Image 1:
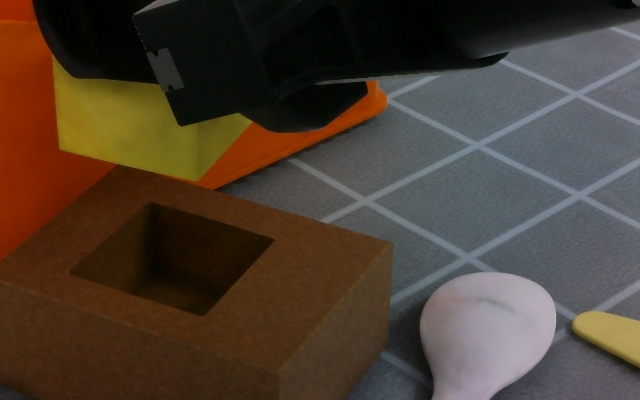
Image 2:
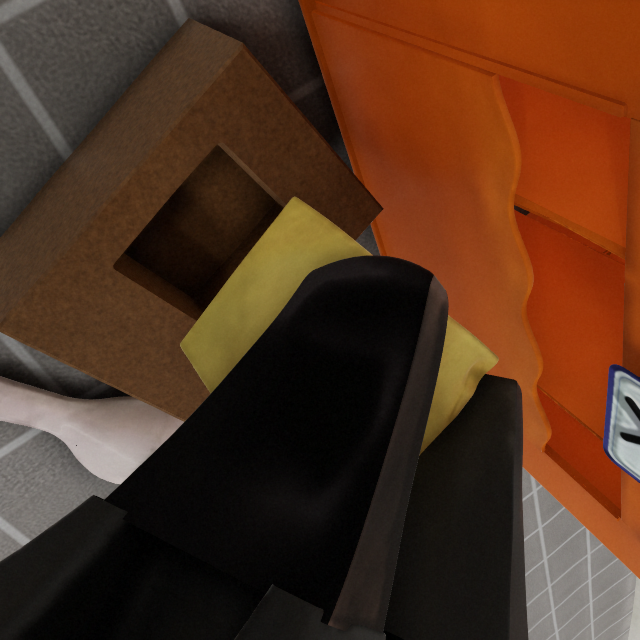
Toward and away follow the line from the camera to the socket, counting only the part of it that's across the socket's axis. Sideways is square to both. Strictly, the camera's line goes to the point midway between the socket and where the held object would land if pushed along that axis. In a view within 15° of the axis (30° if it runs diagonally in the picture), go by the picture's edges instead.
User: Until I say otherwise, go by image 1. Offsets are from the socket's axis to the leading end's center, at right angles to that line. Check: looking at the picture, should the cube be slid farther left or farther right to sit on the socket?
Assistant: Farther right
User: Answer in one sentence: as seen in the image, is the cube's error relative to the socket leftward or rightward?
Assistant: Its error is leftward.
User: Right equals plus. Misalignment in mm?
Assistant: -2 mm
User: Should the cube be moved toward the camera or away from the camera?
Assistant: toward the camera
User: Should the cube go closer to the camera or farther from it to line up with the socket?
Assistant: Closer
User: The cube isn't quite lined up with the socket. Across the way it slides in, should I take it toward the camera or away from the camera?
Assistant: toward
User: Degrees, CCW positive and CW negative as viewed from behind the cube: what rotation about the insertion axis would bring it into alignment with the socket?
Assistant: -4°
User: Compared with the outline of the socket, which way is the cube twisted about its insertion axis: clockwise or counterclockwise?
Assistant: It's twisted counterclockwise.
